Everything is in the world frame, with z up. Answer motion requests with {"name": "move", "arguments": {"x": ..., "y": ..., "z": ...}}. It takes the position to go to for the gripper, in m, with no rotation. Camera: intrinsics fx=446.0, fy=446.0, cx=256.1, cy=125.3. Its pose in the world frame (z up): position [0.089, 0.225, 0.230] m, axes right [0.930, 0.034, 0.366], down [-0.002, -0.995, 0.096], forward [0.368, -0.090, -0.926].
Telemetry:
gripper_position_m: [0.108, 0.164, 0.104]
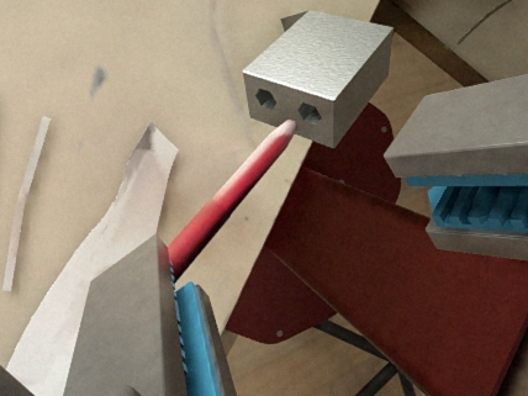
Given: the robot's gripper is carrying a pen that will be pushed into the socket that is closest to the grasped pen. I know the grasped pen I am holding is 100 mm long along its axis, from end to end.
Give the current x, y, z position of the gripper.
[0.108, 0.164, 0.104]
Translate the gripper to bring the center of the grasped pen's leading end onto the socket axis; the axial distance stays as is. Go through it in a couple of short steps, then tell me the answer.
Now at [0.108, 0.164, 0.104]
Move by [0.002, 0.002, 0.006]
x: 0.108 + 0.002 = 0.110
y: 0.164 + 0.002 = 0.166
z: 0.104 + 0.006 = 0.110
So: {"name": "move", "arguments": {"x": 0.110, "y": 0.166, "z": 0.110}}
